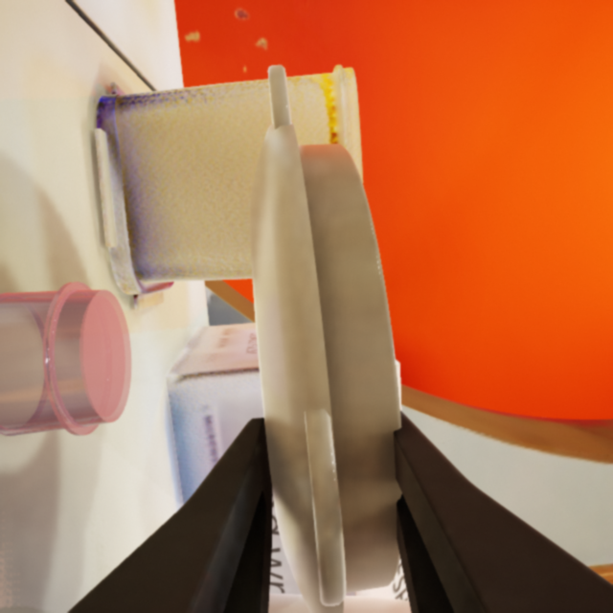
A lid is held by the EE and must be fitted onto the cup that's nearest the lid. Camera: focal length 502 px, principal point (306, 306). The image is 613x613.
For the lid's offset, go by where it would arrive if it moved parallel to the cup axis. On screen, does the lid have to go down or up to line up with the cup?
Up
